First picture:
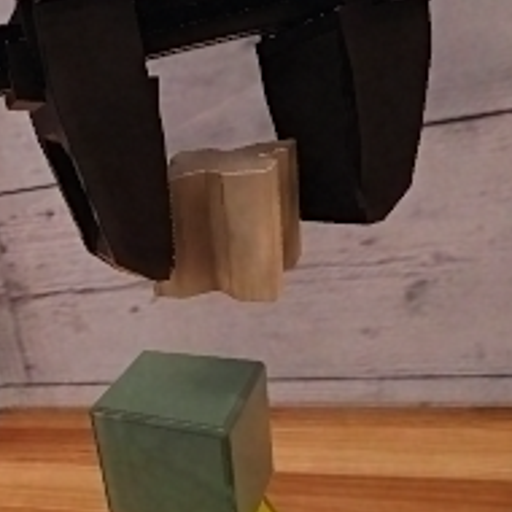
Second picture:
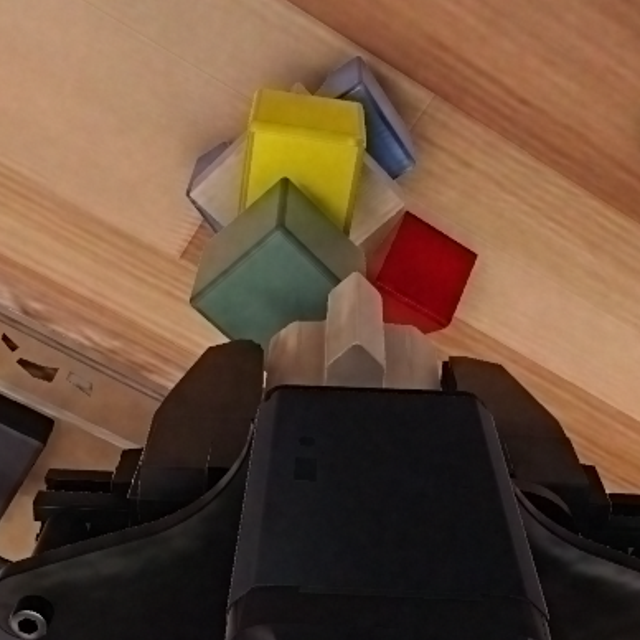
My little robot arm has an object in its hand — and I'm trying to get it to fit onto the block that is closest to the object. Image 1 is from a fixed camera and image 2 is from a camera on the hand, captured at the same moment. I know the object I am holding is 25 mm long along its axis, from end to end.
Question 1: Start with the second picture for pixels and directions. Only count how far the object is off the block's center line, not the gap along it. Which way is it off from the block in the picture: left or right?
Right
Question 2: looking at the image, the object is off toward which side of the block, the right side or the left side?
the right side
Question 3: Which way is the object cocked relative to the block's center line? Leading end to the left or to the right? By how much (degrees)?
right, 1°
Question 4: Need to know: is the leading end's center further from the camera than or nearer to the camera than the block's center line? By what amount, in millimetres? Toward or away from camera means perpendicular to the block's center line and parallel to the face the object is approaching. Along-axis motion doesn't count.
nearer, 4 mm
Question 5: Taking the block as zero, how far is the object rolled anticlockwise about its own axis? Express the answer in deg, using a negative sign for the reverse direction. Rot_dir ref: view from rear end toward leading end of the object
0
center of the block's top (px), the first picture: (177, 383)
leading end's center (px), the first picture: (228, 275)
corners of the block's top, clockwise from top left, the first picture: (141, 347), (266, 357), (226, 432), (85, 409)
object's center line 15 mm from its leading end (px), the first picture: (221, 208)
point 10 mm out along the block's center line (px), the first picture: (171, 341)
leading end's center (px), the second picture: (352, 343)
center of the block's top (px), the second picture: (278, 309)
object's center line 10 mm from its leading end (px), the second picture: (352, 372)
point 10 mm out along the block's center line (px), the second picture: (276, 332)
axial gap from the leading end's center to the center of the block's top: 19 mm
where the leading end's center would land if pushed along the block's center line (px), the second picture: (350, 297)
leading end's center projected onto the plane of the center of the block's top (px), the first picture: (236, 356)
